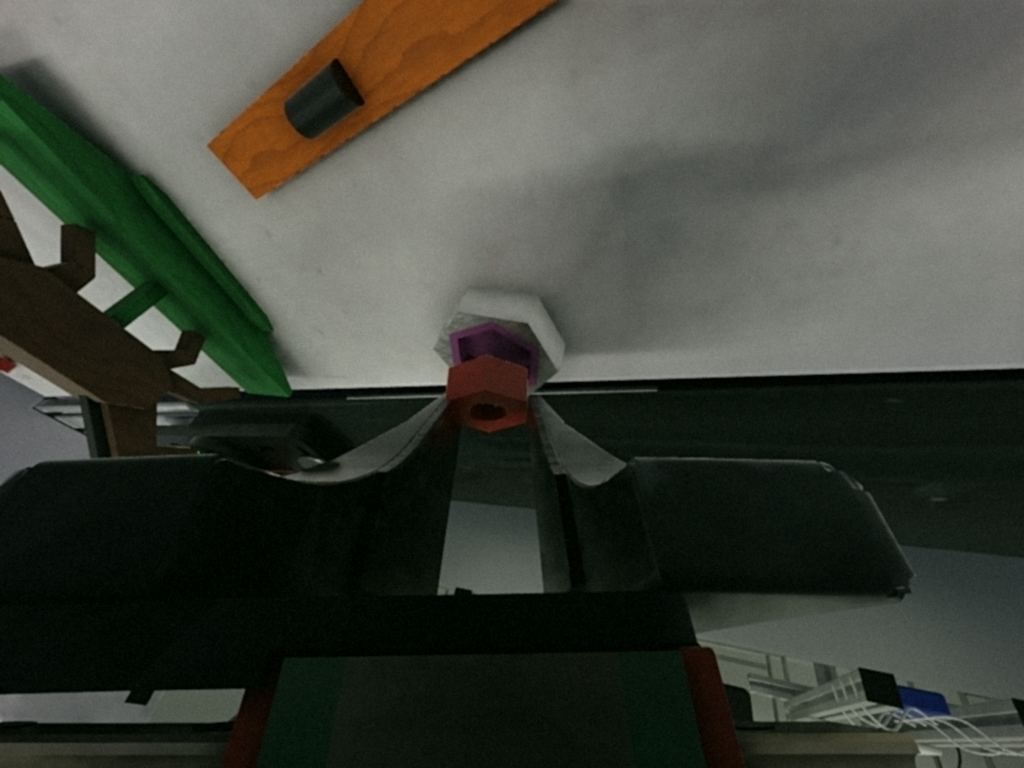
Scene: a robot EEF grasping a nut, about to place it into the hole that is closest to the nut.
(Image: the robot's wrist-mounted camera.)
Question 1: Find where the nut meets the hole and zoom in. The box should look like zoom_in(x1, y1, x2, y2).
zoom_in(410, 280, 550, 420)
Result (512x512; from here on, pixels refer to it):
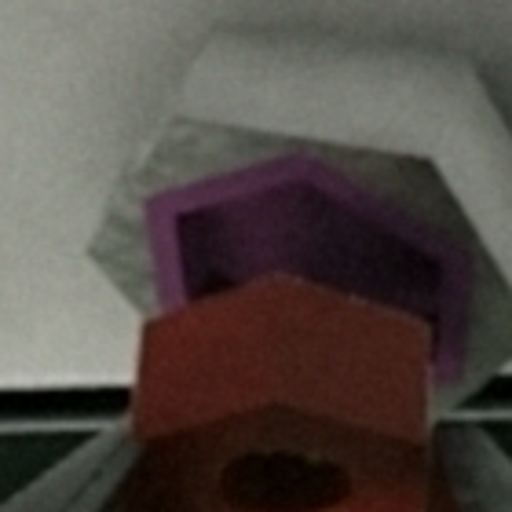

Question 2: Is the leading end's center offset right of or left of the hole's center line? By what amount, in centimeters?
right, 0.06 cm

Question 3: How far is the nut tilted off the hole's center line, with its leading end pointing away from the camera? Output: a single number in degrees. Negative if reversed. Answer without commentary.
-4

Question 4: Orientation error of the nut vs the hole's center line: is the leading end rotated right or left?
left

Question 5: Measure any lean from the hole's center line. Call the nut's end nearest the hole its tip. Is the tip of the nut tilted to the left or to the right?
The tip is tilted to the left.

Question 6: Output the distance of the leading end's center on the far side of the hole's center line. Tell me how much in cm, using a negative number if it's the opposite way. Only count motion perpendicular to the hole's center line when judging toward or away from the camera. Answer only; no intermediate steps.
-0.07

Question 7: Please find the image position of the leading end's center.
(288, 364)

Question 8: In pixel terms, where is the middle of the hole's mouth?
(308, 292)

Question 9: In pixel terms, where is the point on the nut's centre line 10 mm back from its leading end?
(284, 450)

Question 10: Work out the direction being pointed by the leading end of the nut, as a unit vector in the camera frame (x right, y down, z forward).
[0.00, -0.85, 0.52]

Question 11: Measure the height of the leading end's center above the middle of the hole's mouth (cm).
1.06 cm

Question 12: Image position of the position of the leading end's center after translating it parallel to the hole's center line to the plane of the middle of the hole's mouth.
(314, 290)

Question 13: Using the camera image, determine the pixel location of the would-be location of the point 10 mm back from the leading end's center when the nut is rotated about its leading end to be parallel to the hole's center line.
(260, 441)

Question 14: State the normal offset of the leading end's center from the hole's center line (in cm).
0.09 cm
